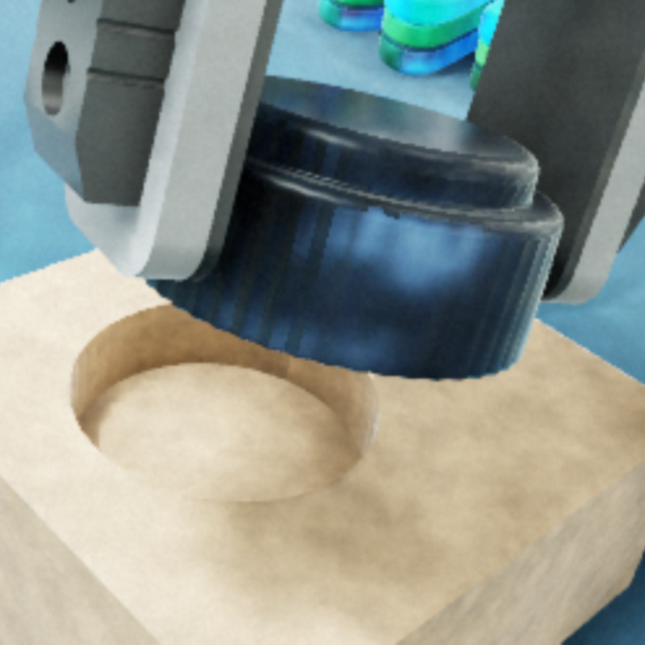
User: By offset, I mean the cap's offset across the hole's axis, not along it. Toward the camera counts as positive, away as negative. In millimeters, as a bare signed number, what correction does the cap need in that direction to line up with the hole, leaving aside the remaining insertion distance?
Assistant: -23.3
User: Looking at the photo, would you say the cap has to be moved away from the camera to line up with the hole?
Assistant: Yes
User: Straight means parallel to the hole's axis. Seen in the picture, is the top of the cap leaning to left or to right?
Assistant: right
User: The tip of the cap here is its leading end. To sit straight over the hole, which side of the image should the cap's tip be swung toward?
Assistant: Right
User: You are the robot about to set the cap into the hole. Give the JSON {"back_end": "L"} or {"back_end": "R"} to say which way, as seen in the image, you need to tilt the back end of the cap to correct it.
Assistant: {"back_end": "L"}
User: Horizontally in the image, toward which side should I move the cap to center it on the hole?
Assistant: The left.
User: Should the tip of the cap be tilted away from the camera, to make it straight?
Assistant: Yes
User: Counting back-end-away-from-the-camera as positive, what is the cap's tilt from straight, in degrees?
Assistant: 17 degrees
